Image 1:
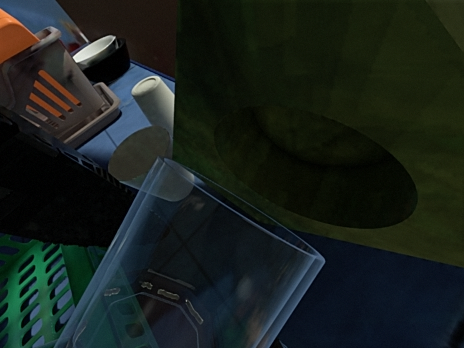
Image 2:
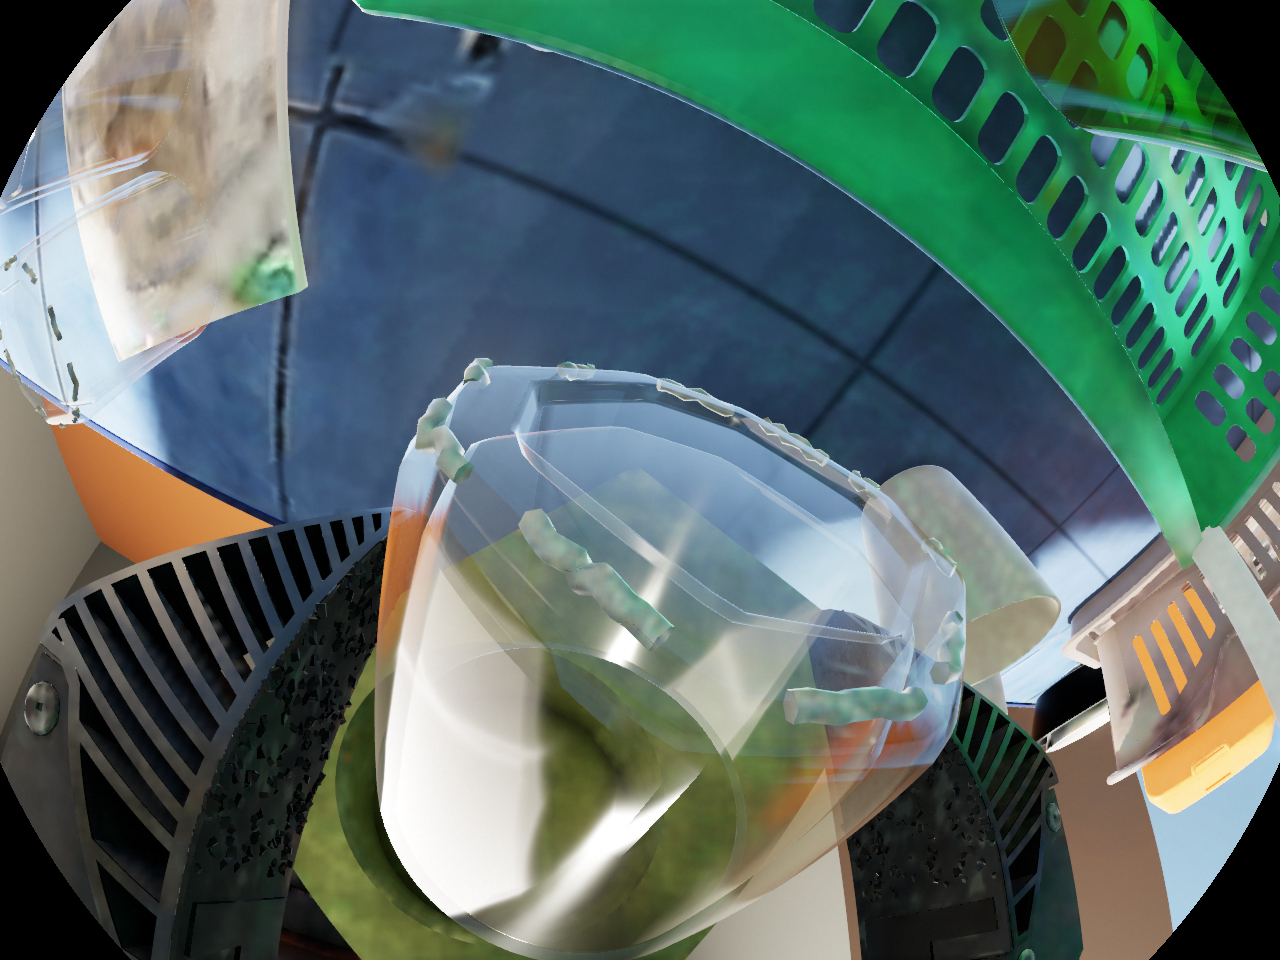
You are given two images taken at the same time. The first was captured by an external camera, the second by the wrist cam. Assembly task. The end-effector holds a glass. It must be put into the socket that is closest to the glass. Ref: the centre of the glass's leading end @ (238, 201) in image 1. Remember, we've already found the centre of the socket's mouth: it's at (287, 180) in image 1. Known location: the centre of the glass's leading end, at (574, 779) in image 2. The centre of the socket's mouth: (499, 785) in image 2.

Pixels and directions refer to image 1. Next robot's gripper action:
Swing the glass's back end 16° toward the camera, pivoting on its leading end. Move the glass 14.0 mm right and 4.0 mm toward the camera. Then push it straight in.
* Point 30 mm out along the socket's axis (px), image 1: (254, 245)
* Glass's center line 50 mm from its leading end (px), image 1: (175, 303)
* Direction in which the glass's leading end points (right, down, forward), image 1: [0.52, -0.85, 0.06]
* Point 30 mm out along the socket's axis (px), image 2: (498, 751)
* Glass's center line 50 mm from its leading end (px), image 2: (678, 599)
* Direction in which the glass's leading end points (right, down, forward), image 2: [-0.34, 0.85, 0.41]
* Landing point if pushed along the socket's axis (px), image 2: (564, 795)
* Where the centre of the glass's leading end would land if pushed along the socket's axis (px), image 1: (257, 169)
